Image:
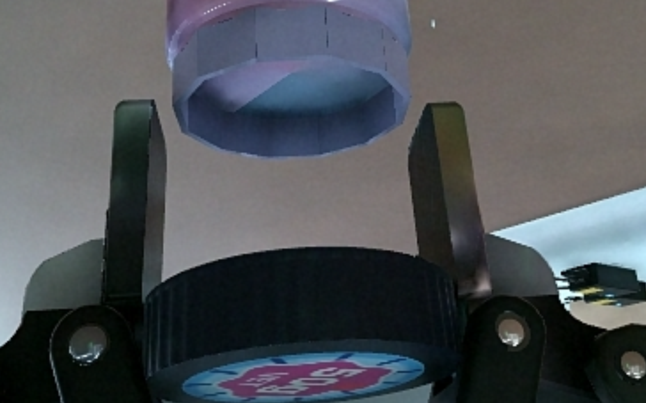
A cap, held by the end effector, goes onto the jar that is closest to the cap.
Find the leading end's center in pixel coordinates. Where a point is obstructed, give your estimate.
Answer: [300, 299]
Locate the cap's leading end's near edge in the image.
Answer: [297, 245]
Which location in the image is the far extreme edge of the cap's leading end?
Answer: [302, 336]
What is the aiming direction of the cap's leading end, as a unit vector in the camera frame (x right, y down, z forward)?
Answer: [-0.08, -0.89, 0.45]
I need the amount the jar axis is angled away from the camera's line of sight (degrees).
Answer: 64.3 deg
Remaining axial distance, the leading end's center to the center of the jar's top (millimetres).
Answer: 36.3 mm
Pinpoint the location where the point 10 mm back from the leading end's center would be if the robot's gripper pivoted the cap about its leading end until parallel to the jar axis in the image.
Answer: [303, 359]
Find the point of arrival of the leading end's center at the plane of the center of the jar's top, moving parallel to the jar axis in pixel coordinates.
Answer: [290, 108]
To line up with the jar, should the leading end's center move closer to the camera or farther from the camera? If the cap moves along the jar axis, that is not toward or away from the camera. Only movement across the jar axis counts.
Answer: farther
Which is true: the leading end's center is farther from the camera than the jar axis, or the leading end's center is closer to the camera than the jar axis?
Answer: closer
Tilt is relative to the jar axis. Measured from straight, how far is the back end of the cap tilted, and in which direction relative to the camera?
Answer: 5.5°, toward the camera
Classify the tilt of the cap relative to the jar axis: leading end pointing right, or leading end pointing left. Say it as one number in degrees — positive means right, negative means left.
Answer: -0.7
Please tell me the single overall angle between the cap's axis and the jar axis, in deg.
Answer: 5.5 deg
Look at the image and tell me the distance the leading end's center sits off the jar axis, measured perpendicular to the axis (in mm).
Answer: 2.9 mm
